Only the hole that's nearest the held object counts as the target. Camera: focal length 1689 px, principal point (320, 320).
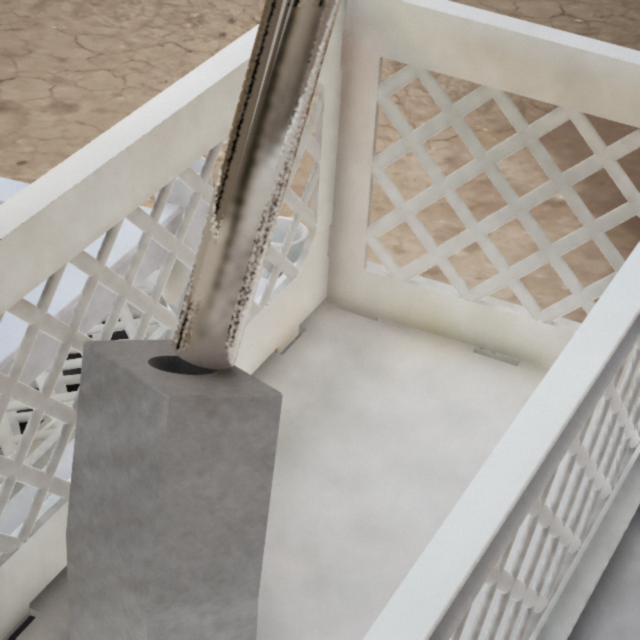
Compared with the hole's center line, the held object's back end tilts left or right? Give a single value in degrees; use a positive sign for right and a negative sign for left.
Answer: 9
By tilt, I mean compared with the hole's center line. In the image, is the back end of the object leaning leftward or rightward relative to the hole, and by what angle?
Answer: Rightward, 9°
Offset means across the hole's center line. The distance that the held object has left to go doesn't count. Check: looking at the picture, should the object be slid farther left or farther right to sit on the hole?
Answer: Farther left
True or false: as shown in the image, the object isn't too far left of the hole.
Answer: True
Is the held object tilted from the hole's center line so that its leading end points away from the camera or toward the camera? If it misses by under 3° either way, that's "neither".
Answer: away
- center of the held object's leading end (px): (203, 353)
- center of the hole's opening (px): (183, 365)
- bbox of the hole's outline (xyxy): [147, 355, 219, 374]
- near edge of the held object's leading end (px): (201, 367)
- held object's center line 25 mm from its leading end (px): (230, 257)
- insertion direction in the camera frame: [-0.12, 0.97, 0.22]
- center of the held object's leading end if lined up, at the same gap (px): (184, 353)
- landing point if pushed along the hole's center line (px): (202, 365)
